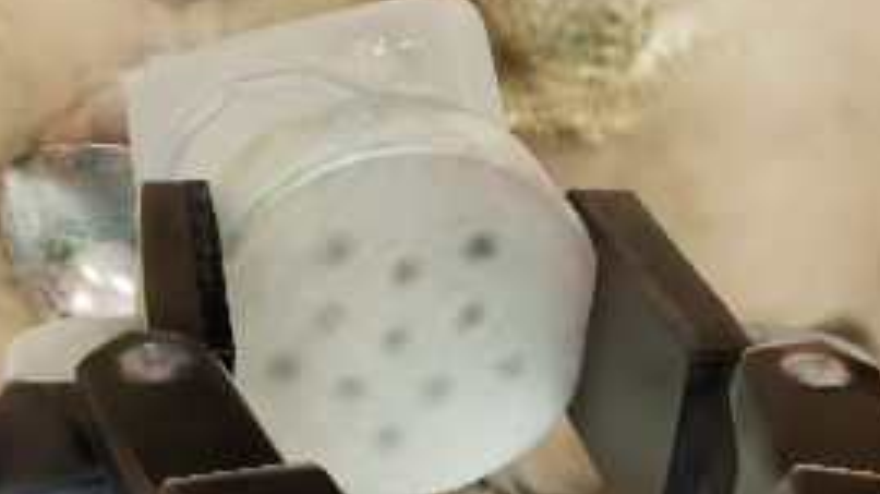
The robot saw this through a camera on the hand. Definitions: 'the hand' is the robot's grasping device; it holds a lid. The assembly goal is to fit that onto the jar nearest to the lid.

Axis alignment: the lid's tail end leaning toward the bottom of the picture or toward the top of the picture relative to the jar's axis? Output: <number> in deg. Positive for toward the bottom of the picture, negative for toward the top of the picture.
13

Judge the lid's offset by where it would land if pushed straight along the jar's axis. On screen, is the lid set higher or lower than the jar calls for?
lower

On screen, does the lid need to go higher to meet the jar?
Yes

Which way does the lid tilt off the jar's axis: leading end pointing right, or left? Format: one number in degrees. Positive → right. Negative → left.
-15

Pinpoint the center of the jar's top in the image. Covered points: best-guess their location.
(285, 227)

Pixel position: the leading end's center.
(371, 266)

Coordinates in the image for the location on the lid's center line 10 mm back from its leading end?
(388, 307)

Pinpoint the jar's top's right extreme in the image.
(443, 233)

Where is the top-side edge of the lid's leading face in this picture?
(383, 83)

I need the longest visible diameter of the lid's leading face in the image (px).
387

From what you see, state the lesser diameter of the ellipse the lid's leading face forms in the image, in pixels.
336

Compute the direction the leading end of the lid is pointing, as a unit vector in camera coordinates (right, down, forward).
[-0.06, -0.40, 0.92]

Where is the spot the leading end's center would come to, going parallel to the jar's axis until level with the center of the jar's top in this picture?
(379, 249)
